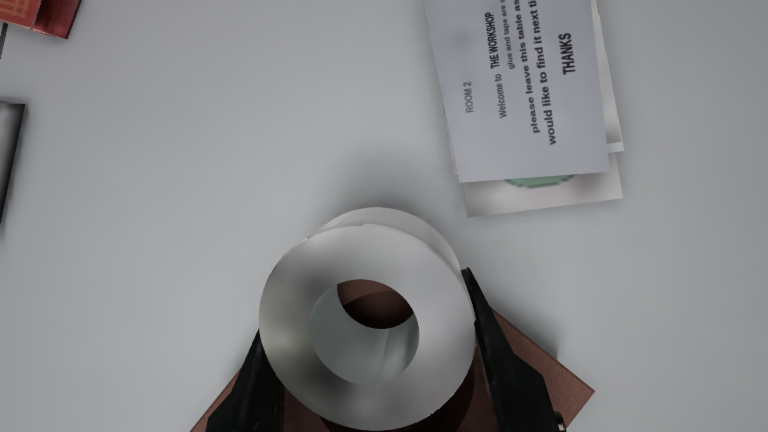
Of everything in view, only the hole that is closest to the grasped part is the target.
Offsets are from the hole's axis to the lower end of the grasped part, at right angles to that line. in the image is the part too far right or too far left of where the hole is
too far left

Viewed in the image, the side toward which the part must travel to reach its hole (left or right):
Right

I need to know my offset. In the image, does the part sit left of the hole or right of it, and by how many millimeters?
Left of it, 9.6 mm

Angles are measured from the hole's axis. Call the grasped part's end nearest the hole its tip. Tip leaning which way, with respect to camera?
Toward the camera.

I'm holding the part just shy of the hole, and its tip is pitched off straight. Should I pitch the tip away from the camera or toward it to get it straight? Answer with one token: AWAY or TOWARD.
AWAY

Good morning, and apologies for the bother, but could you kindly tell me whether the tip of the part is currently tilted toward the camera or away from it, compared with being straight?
Toward

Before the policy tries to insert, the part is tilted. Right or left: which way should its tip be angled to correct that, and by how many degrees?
Left, 2 degrees

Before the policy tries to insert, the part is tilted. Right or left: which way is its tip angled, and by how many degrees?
Right, 2 degrees

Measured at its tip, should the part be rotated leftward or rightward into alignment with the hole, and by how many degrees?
Leftward, 2°

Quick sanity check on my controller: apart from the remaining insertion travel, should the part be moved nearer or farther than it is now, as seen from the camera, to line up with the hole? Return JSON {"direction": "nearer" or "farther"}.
{"direction": "farther"}
